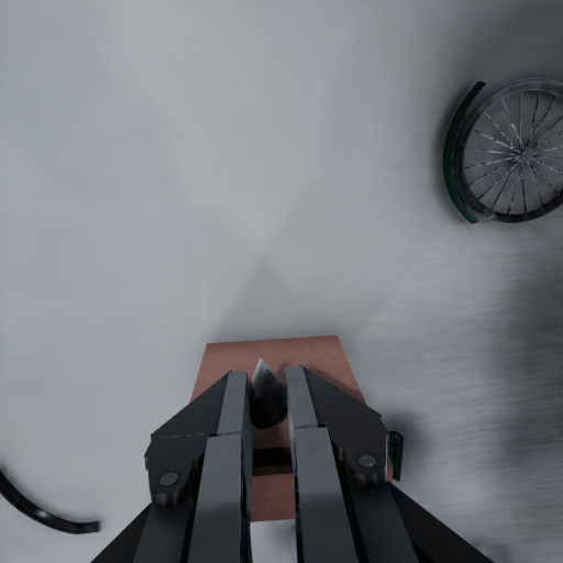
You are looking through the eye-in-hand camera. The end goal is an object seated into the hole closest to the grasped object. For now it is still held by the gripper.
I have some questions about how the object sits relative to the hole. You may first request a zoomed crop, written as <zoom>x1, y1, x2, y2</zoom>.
<zoom>170, 330, 340, 500</zoom>
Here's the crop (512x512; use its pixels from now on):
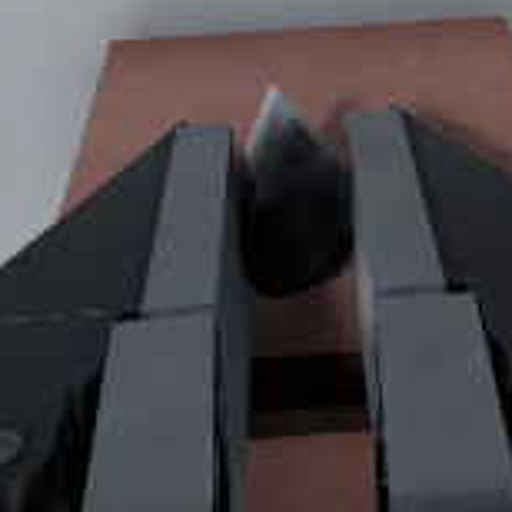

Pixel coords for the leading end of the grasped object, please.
(295, 276)

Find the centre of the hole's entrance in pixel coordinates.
(300, 381)

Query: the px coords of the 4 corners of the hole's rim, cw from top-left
(225, 360), (374, 349), (380, 404), (222, 415)

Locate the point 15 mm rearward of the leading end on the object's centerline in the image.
(290, 171)

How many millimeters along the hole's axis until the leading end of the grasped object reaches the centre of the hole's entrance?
6.6 mm

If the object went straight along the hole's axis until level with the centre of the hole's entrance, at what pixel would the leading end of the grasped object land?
(299, 324)

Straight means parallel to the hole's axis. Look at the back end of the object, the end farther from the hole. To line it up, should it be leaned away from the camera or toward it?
Away

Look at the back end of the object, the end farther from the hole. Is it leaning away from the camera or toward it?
Toward it

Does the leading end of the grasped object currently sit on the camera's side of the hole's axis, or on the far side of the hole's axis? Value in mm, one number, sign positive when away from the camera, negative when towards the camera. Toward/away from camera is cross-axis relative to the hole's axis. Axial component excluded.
9.2

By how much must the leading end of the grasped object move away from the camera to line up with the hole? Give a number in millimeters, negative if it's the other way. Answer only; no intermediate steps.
-9.2

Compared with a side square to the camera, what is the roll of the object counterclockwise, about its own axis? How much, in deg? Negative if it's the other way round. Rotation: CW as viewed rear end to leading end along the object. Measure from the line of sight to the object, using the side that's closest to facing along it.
16.6

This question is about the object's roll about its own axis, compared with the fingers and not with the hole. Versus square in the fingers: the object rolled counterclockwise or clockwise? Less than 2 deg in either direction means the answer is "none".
Counterclockwise

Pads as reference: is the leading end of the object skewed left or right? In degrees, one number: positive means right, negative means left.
-1.5

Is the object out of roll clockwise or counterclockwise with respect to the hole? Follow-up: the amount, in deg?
17.6 deg counterclockwise

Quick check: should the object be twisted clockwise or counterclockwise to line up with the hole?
clockwise

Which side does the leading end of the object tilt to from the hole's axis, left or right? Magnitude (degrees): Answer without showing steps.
1.0 deg left
